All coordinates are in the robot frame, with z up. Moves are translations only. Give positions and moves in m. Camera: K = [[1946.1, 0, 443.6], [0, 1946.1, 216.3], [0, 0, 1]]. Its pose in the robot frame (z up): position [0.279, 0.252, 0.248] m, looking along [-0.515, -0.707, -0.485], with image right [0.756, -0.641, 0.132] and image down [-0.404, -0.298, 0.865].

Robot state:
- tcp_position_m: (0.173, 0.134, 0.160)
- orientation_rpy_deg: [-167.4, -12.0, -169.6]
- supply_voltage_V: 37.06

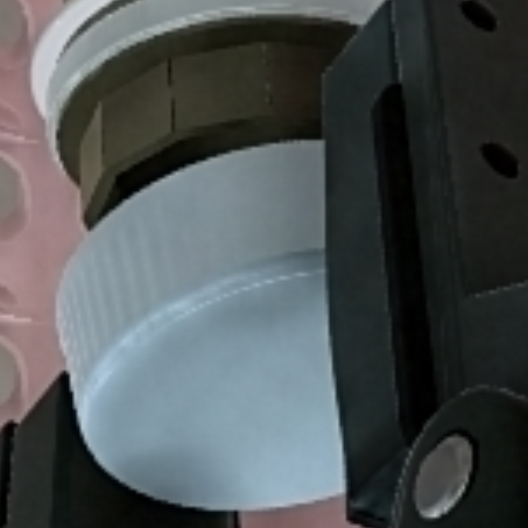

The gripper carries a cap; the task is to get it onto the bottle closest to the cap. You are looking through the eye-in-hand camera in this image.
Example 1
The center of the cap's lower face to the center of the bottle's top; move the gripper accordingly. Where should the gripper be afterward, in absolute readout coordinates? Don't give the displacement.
(0.171, 0.132, 0.151)
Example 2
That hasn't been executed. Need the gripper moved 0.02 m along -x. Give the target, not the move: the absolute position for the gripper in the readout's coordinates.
(0.153, 0.134, 0.160)
